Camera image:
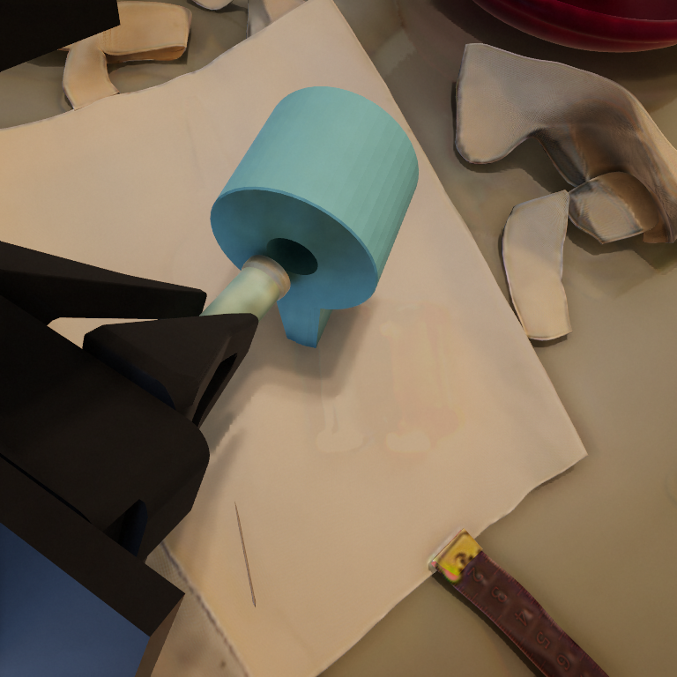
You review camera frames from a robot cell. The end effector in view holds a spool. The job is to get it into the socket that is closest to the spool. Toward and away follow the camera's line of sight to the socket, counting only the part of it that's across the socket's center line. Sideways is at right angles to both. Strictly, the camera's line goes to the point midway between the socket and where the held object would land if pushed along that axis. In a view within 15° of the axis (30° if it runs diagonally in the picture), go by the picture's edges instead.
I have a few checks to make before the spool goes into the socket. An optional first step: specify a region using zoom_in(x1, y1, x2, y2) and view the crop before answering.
zoom_in(180, 200, 350, 370)
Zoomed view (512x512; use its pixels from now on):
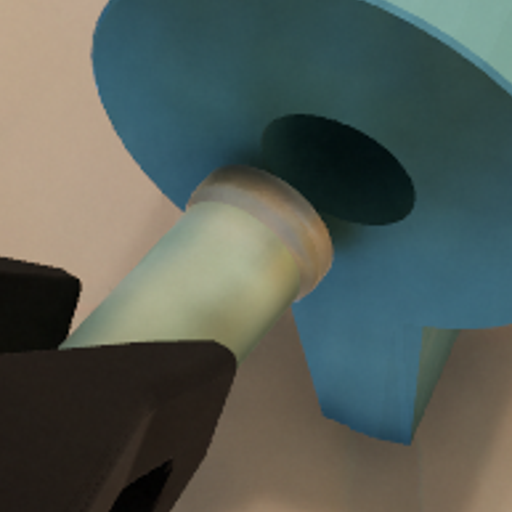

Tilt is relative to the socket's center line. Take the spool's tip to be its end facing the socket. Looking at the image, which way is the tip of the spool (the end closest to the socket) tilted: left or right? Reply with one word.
right

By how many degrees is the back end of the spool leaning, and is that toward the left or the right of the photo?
11°, toward the left.

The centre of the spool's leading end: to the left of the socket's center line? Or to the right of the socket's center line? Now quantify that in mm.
Left, 4 mm

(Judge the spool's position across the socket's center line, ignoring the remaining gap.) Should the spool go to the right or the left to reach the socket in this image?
The right
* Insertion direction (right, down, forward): [0.35, -0.83, 0.43]
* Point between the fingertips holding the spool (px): (133, 362)
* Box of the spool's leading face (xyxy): [209, 158, 336, 277]
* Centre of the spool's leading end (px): (272, 219)
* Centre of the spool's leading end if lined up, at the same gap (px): (328, 190)
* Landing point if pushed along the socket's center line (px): (281, 202)
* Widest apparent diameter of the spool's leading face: 152 px
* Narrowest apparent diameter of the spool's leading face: 83 px
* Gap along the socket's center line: 3 mm
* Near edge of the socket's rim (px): (360, 131)

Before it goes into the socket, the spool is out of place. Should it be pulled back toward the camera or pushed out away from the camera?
Pulled back

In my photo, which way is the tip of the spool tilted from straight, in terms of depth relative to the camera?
Away from the camera

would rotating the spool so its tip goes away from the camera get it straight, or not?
no
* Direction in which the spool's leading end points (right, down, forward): [0.48, -0.70, 0.54]
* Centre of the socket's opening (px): (337, 172)
